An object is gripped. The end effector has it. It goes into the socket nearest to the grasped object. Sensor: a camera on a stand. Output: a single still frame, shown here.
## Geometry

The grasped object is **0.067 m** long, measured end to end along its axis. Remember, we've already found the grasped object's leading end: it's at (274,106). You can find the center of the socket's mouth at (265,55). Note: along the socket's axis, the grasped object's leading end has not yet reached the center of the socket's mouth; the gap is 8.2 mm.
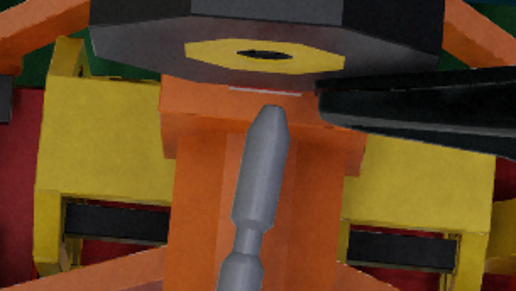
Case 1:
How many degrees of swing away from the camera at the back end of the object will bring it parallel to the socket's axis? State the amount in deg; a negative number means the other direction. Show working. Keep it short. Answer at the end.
If it were straight, the object would be seen about 80° from end-on
It's seen about 81° from end-on
Its back end leans 81 - 80 = 1° farther from the camera, so its leading end points closer to the camera
Answer: -1

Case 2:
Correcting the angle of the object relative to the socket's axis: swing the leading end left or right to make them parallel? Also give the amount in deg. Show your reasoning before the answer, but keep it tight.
Leading end at (274,106)
20 mm back along its center line: (246,249)
If it were straight, that would be at (263,251)
The difference has a component of 17.3 px left
At about 7.41 px/mm, that's 17.3 / 7.41 = 2.3 mm
Its back end leans asin(2.3 / 20) = 7° that way, so its leading end points right
Answer: left, 7°

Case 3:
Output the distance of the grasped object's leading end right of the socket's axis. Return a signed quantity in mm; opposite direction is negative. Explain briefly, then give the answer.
Leading end at (274,106), socket at (265,55)
Gap along the axis ≈ 8.2 mm
Pushed straight in, it lands at (278,46)
Its miss has a component of 12.9 px right
Scale that way ≈ 7.28 px/mm
Offset = 12.9 / 7.28 = 1.8 mm
Answer: 1.8

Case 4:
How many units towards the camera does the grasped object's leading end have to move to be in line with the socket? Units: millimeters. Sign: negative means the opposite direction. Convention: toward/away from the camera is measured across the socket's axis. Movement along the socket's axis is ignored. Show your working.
Leading end at (274,106), socket at (265,55)
Gap along the axis ≈ 8.2 mm
Pushed straight in, it lands at (278,46)
Its miss has a component of 9.9 px closer to the camera
Scale that way ≈ 1.4 px/mm
Offset = 9.9 / 1.4 = 7.1 mm
Answer: -7.1
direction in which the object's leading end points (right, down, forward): [0.18, -0.97, 0.14]
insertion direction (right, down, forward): [0.07, -0.99, 0.16]
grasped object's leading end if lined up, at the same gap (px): (260,114)
